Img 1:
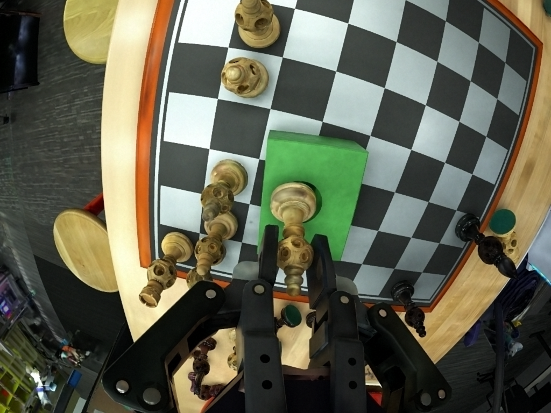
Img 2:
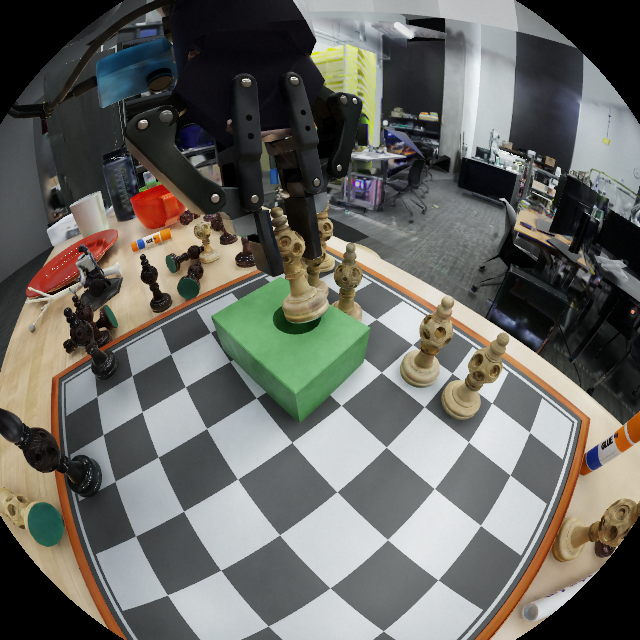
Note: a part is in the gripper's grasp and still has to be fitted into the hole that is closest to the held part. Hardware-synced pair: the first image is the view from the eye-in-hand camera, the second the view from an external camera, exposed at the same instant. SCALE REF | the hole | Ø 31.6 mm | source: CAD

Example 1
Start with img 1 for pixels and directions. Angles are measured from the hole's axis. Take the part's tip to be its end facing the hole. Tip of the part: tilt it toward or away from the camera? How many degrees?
Away, 19.2°

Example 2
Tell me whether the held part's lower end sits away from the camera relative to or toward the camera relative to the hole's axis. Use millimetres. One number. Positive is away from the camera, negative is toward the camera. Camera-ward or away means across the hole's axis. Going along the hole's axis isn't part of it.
-6.4

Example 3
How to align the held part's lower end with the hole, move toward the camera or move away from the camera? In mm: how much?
Away, 6.4 mm

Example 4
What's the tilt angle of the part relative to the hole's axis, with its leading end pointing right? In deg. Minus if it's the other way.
+3.7

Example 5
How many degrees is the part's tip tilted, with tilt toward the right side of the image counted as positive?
3.7°

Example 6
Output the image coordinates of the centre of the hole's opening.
(298,203)

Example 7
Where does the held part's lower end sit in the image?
(293,198)

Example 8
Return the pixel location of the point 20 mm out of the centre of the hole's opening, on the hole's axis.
(300,217)

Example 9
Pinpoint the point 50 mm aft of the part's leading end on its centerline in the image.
(294,265)

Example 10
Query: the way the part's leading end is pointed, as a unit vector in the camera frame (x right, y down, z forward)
[0.03, -0.71, 0.70]

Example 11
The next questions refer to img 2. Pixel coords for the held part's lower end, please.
(307,311)

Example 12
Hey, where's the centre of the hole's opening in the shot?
(296,316)

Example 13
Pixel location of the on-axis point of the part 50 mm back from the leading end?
(282,236)

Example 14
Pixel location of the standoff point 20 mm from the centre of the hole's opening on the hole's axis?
(294,292)

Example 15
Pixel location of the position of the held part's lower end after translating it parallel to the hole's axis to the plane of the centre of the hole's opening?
(307,317)

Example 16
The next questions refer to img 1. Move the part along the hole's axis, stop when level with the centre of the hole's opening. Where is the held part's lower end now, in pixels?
(293,195)

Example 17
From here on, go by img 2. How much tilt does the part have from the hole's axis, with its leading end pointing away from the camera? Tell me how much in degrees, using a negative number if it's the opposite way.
-13.9

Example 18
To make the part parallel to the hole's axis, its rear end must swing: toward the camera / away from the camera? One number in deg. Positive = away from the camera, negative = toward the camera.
-13.9
